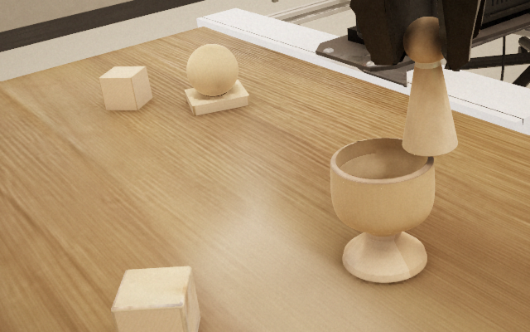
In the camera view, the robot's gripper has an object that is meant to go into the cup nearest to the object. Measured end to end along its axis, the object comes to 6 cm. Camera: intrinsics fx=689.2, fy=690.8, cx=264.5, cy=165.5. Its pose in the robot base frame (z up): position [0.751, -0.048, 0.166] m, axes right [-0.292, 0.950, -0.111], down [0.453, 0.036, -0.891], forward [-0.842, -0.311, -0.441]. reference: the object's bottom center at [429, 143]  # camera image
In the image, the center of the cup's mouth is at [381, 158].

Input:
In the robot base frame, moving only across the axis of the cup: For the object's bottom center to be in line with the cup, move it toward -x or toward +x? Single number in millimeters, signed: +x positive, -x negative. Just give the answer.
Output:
5.9
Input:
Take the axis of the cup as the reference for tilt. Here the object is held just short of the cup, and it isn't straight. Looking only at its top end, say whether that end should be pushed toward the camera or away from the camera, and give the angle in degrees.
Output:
Away from the camera, 2°
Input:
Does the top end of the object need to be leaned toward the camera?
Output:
No
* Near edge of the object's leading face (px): [430, 156]
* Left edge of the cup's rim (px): [335, 159]
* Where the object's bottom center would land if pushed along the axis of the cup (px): [429, 154]
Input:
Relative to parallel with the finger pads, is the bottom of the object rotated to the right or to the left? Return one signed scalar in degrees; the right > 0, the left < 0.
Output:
-1
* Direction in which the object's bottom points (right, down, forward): [0.13, 0.87, 0.47]
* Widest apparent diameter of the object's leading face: 56 px
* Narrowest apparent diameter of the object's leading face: 25 px
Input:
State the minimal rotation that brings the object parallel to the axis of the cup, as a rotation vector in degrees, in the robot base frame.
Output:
[-1, -2, 0]
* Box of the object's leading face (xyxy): [402, 131, 457, 156]
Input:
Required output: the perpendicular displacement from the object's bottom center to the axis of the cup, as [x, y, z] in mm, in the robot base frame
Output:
[5.9, -21.6, 0.0]
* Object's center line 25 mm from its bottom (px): [428, 93]
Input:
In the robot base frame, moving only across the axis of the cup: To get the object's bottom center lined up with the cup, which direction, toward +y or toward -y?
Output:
-y
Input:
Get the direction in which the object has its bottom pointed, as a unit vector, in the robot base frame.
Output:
[-0.04, 0.01, -1.00]
